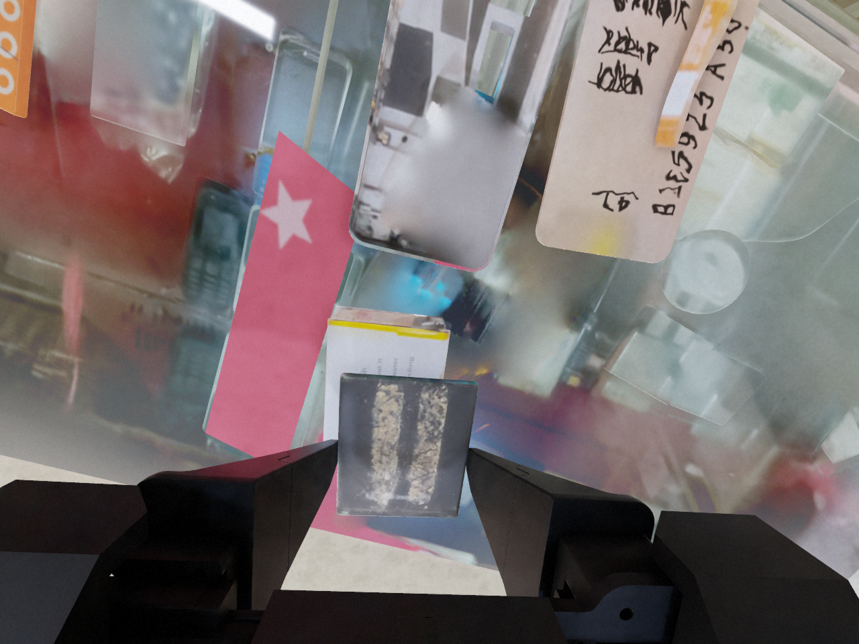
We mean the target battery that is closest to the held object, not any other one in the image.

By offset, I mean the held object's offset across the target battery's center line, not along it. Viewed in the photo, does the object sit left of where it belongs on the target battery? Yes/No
No
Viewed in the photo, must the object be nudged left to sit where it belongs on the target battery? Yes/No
Yes
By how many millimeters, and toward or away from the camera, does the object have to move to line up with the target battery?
11 mm toward the camera.
